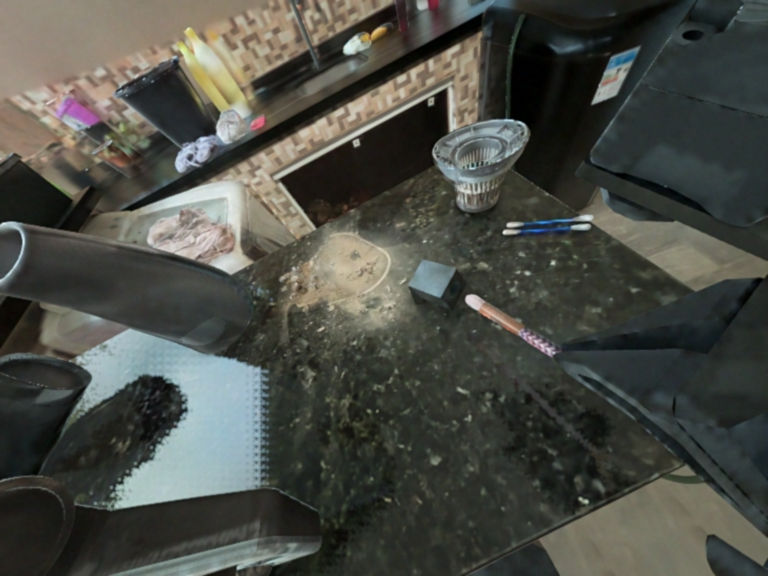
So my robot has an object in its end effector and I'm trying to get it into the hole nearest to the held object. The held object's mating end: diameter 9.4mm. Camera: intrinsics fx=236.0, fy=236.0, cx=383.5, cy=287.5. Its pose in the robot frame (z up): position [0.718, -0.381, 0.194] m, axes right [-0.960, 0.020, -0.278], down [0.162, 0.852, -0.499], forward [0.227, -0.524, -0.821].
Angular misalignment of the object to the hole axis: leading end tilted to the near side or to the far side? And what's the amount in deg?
far side, 2°
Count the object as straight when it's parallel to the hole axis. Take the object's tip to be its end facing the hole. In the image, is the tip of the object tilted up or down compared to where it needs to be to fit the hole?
up
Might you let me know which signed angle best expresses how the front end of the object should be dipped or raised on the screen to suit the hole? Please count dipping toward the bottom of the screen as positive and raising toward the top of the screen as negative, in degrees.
+12°
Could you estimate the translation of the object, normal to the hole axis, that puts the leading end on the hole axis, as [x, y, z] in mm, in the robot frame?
[-1.8, -2.1, -0.1]
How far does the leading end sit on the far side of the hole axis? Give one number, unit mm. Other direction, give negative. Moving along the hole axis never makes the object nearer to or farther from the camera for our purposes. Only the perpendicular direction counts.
-1.4
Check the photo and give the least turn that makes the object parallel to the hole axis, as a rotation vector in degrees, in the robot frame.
[5, 1, 11]
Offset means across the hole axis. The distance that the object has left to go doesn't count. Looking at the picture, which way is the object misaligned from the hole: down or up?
Down
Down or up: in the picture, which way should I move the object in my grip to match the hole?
up
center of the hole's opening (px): (454, 289)
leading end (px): (466, 297)
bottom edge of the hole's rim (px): (451, 298)
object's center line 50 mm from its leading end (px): (527, 334)
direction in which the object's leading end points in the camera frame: [-0.55, -0.46, 0.70]
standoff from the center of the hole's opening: 13.0 mm
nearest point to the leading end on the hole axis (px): (468, 294)
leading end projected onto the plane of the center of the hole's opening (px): (452, 292)
